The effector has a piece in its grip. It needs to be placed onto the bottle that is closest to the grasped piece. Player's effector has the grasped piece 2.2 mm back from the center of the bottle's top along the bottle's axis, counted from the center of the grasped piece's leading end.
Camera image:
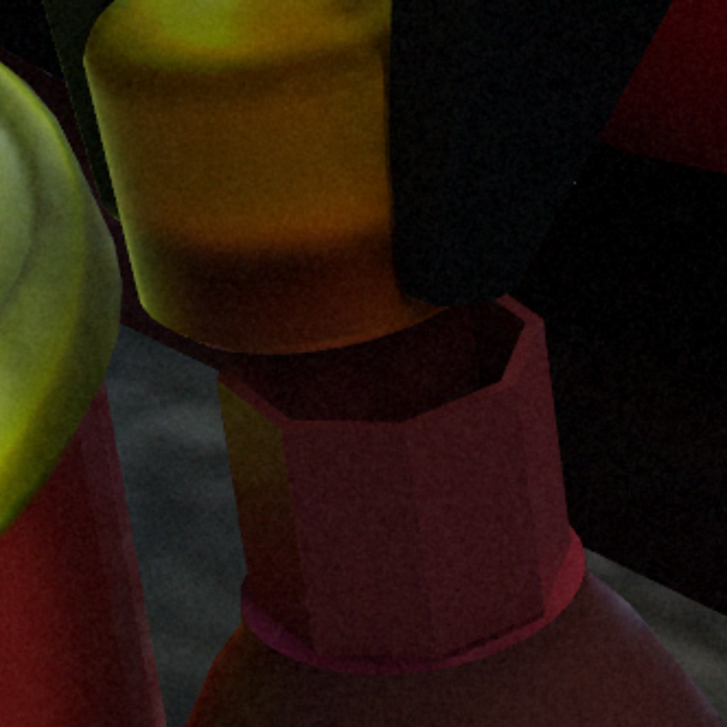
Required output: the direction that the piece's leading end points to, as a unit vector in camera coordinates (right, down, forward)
[0.19, 0.86, 0.48]
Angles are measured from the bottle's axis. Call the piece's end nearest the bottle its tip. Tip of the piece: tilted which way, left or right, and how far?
4° to the right
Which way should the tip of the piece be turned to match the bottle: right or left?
Left
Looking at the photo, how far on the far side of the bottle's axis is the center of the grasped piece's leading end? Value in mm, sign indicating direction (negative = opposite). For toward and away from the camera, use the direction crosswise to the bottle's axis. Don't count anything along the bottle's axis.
10.8
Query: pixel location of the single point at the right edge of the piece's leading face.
(515, 235)
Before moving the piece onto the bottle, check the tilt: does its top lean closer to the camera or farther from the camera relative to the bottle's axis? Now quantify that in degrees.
4° farther
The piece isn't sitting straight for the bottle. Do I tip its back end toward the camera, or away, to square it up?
Toward
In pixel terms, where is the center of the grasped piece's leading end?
(331, 272)
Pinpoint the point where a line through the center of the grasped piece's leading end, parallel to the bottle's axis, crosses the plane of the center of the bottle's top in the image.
(335, 293)
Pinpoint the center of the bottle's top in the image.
(379, 348)
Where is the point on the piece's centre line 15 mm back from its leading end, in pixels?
(298, 119)
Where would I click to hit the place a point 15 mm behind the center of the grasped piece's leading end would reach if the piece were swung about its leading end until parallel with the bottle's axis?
(310, 122)
